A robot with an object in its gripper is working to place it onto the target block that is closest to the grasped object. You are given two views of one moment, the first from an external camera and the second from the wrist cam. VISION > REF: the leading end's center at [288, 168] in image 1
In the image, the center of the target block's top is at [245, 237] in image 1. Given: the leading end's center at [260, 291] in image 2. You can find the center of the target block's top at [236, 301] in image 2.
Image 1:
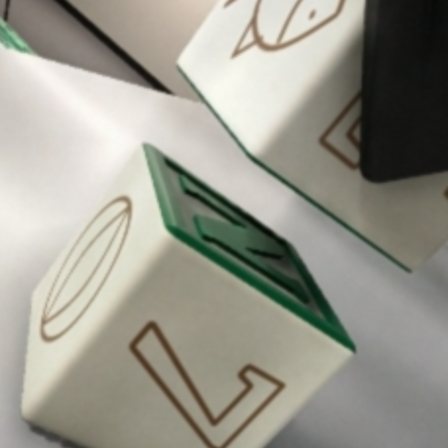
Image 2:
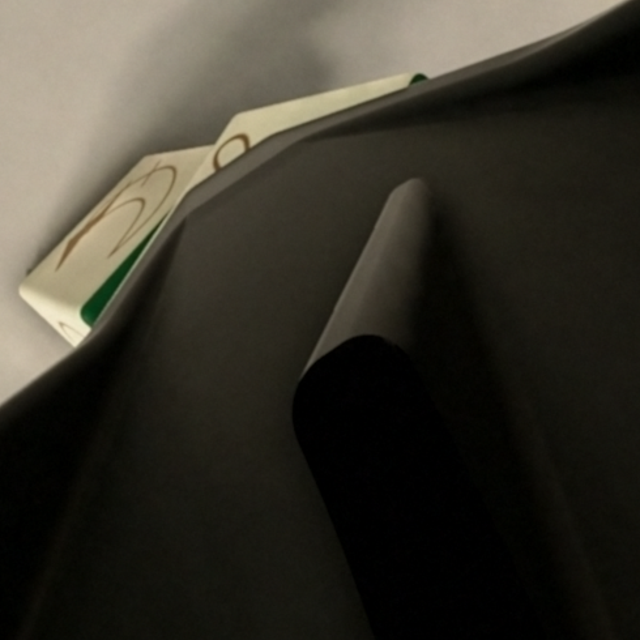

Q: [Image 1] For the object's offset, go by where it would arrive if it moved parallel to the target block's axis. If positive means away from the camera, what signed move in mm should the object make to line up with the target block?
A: -3.0 mm

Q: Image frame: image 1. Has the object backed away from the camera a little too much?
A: Yes

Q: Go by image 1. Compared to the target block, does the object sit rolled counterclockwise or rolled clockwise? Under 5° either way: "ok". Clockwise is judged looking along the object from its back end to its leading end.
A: counterclockwise

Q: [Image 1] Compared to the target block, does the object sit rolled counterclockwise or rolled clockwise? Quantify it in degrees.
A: counterclockwise, 9°

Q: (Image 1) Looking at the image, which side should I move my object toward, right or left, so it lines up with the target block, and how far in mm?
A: Right, 1.5 mm

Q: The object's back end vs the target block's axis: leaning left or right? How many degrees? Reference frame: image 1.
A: 0°

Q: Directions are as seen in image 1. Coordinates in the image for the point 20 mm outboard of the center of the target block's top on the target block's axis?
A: [354, 109]

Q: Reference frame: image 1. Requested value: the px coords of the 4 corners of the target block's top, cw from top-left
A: [142, 134], [295, 244], [364, 354], [168, 226]

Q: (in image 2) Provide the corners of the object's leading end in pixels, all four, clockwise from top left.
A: [234, 108], [396, 256], [286, 474], [80, 337]

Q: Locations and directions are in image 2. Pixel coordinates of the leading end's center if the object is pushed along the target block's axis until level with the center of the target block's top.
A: [220, 284]

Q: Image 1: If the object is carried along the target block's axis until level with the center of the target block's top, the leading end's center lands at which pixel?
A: [240, 226]

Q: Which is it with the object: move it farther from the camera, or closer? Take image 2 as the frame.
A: Move it farther from the camera, 2.9 mm.

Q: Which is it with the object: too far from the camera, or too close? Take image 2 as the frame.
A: Too close to the camera, 2.9 mm.
